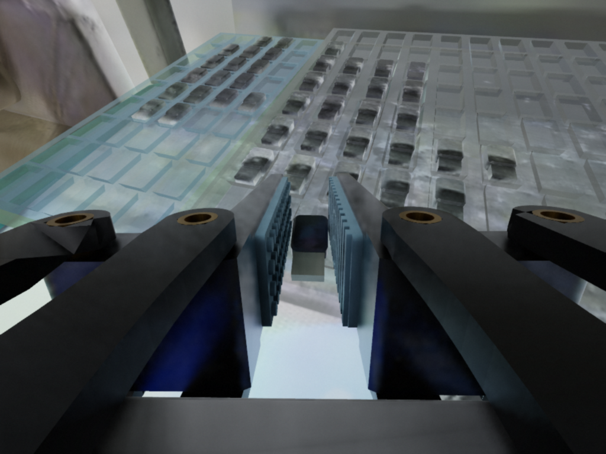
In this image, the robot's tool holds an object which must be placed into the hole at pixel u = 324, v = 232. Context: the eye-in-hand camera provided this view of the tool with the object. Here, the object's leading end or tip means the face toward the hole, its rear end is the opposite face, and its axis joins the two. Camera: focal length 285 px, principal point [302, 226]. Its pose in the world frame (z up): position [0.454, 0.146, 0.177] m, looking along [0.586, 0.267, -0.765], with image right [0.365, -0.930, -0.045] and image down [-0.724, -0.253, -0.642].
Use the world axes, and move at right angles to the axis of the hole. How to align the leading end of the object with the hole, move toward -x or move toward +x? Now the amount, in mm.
+x, 19.0 mm
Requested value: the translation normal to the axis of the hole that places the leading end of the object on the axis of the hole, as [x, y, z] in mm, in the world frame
[19.0, -0.2, 0.0]
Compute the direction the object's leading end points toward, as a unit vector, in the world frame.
[-0.01, 0.00, -1.00]
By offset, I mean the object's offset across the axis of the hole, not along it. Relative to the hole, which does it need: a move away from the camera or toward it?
away
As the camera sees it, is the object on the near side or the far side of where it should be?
the near side
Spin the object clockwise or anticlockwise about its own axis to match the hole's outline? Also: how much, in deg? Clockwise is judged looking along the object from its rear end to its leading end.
clockwise, 15 deg
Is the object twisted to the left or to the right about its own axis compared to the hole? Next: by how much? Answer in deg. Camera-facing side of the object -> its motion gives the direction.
right, 15 deg
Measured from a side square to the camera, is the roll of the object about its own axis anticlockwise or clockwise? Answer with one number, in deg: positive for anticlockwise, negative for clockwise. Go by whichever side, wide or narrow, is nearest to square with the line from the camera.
-4
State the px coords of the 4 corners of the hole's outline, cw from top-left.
[315, 203], [353, 211], [336, 267], [292, 256]
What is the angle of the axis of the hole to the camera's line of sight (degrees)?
39 deg
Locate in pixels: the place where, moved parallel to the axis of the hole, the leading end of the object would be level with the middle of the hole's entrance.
[310, 264]
